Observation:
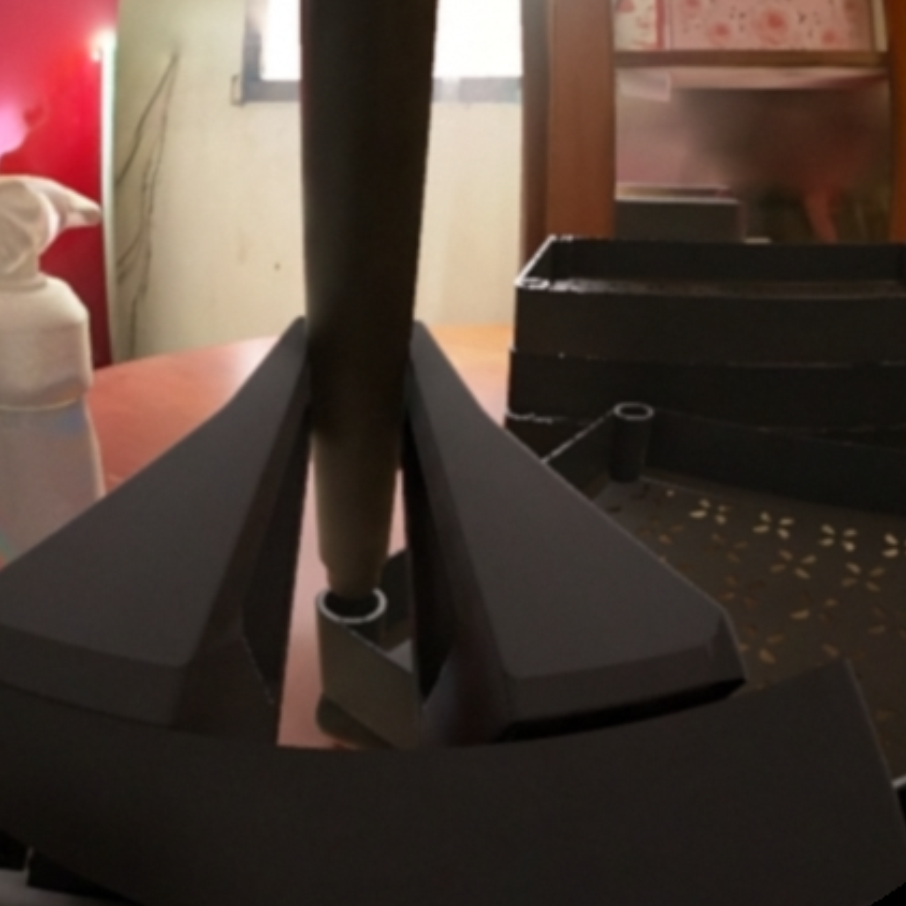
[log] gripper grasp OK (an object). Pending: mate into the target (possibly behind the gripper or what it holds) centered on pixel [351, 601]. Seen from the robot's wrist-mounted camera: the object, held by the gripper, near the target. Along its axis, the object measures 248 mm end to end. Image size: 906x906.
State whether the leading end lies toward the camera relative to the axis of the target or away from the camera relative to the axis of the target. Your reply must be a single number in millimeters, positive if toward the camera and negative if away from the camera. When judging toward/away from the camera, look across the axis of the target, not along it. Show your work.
Leading end at [353, 578], target at [351, 601]
Gap along the axis ≈ 6.3 mm
Pushed straight in, it lands at [352, 595]
Its miss has a component of 6.4 px away from the camera
Scale that way ≈ 2.33 px/mm
Offset = 6.4 / 2.33 = 2.7 mm
Answer: -2.7
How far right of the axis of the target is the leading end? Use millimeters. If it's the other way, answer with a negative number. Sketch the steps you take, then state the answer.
Leading end at [353, 578], target at [351, 601]
Gap along the axis ≈ 6.3 mm
Pushed straight in, it lands at [352, 595]
Its miss has a component of 0.8 px right
Scale that way ≈ 3.91 px/mm
Offset = 0.8 / 3.91 = 0.2 mm
Answer: 0.2
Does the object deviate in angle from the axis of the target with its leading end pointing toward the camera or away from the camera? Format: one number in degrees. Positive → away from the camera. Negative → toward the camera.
26
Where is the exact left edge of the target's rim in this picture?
[323, 600]
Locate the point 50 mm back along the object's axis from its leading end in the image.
[355, 478]
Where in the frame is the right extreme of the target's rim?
[379, 602]
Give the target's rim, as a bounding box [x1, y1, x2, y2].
[324, 585, 378, 618]
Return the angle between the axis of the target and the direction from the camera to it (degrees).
49 degrees
